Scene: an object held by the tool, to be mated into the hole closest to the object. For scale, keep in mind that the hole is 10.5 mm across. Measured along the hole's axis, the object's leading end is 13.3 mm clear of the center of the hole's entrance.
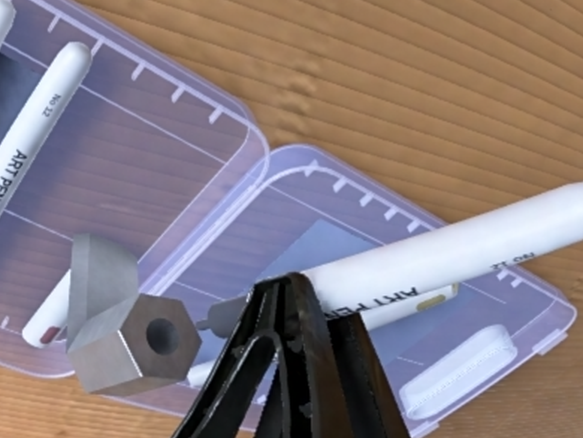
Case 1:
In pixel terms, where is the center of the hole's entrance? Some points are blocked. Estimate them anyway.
(162, 336)
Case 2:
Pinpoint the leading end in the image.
(196, 326)
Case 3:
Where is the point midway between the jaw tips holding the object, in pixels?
(306, 288)
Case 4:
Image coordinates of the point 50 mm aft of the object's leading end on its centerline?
(356, 286)
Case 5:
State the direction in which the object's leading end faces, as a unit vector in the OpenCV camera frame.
[-0.76, 0.36, 0.55]
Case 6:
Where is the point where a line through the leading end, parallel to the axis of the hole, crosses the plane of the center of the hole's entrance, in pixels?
(169, 337)
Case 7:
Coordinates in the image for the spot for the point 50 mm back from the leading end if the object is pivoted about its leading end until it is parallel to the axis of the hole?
(339, 265)
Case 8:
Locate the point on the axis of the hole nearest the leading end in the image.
(189, 325)
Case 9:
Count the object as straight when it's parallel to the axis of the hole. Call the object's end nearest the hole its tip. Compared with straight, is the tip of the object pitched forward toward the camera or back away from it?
The tip is pitched forward toward the camera.
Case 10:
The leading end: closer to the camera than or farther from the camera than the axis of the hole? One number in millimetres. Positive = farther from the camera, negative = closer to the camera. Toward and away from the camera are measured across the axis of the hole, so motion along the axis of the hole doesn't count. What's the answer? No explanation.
2
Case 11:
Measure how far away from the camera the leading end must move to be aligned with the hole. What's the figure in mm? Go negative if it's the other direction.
-2
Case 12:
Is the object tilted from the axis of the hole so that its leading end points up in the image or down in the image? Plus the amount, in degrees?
Up, 6°
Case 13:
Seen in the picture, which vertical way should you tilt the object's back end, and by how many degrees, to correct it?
Up, 6°
